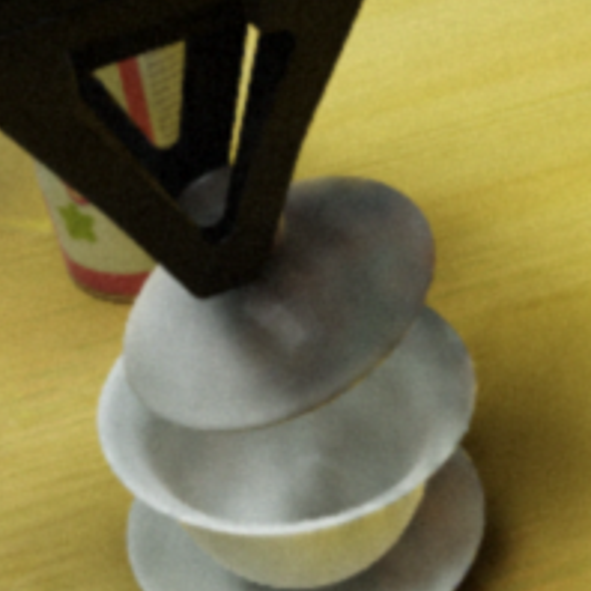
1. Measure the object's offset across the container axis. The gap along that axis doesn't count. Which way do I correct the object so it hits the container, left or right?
left

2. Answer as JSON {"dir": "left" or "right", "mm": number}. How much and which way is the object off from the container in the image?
{"dir": "right", "mm": 1}

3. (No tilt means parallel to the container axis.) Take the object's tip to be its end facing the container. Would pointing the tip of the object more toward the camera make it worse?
No

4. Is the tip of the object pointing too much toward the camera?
No

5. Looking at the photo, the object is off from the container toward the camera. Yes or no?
No

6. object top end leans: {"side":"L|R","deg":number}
{"side":"L","deg":17}

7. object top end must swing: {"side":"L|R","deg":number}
{"side":"R","deg":17}

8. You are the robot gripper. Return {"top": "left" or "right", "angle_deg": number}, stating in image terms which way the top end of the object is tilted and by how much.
{"top": "left", "angle_deg": 17}
